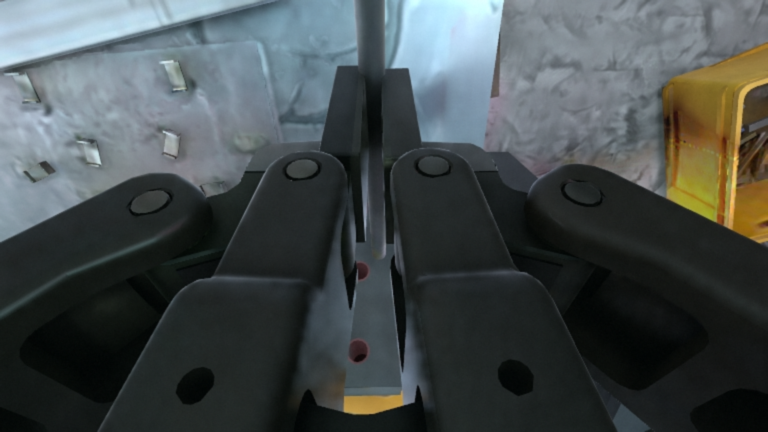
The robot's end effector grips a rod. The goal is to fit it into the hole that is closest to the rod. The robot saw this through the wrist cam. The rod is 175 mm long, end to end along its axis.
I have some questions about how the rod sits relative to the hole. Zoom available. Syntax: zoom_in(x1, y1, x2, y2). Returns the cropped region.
zoom_in(330, 190, 430, 290)
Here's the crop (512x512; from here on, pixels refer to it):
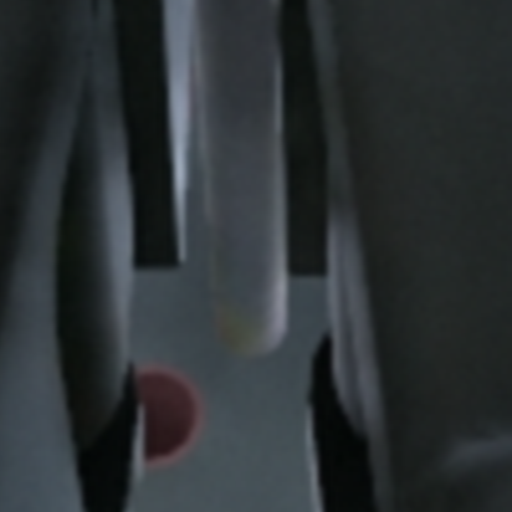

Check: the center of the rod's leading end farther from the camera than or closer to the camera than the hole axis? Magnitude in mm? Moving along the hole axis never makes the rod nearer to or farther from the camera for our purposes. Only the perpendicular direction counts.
Farther, 2.0 mm

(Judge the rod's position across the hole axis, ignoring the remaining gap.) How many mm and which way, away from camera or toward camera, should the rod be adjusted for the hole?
2.0 mm toward the camera.

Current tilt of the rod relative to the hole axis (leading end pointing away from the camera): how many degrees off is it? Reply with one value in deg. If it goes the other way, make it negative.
-0.8

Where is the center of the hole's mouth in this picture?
(151, 415)

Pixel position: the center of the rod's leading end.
(250, 327)

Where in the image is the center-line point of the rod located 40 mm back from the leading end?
(240, 52)

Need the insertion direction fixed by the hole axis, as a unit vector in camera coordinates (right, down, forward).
[0.01, 0.54, 0.84]

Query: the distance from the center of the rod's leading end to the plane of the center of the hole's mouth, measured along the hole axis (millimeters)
11.2 mm

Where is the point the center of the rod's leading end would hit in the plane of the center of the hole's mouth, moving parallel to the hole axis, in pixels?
(253, 383)

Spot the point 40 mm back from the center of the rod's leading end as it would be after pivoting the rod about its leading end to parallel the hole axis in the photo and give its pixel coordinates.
(237, 59)
